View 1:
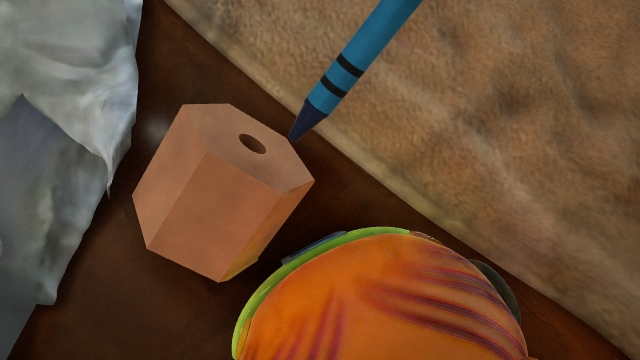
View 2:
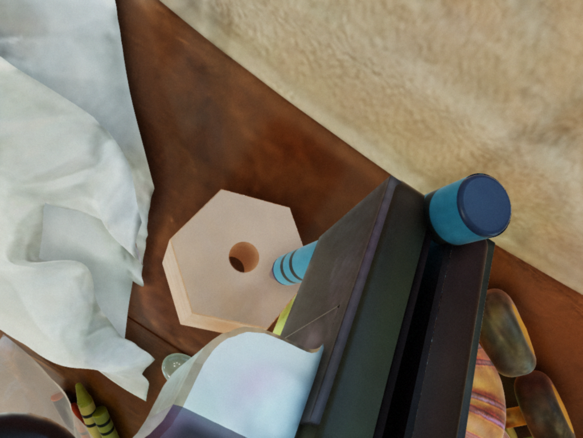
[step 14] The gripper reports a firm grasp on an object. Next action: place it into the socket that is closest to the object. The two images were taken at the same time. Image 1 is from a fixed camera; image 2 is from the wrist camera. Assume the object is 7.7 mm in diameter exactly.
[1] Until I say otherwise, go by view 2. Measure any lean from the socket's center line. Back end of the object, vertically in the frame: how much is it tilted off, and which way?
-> 5°, down

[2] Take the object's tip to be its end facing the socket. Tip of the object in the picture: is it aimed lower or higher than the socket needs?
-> higher

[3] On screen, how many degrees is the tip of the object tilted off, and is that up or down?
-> 5°, up

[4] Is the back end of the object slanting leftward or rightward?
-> It slants rightward.

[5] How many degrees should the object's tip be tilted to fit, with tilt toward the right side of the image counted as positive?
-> 2°

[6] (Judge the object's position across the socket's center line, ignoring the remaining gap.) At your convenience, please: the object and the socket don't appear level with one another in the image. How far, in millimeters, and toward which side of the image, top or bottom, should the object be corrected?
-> Toward the top, 6.3 mm

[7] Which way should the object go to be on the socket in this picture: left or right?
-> left

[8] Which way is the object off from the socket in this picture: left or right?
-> right

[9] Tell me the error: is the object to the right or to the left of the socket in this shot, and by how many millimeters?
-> To the right, 6.4 millimeters
